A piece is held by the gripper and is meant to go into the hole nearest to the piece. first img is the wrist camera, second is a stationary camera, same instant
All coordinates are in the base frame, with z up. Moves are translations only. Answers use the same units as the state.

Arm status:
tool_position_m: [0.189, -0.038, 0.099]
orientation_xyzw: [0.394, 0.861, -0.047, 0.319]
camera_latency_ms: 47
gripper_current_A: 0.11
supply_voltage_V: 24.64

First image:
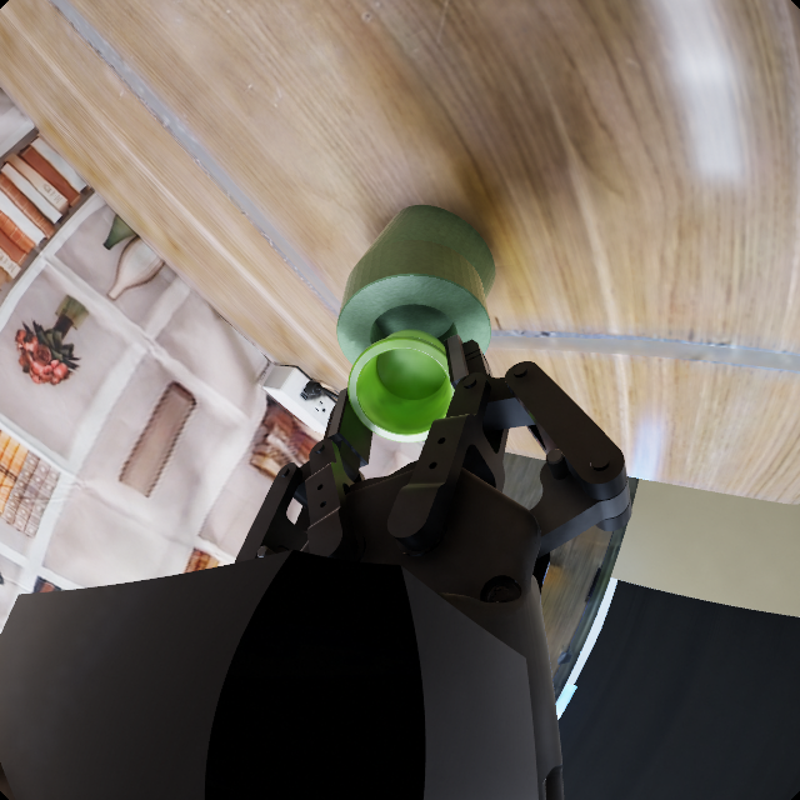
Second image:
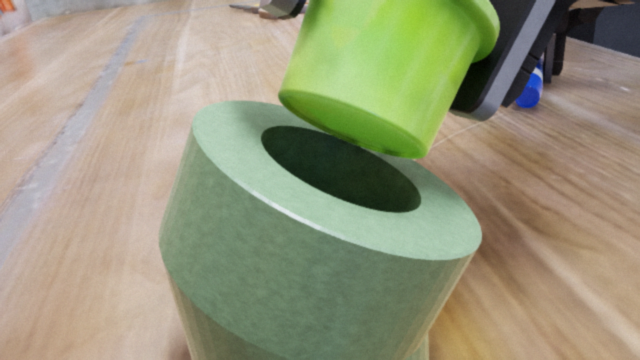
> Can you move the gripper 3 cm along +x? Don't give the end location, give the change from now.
[0.030, 0.000, 0.000]
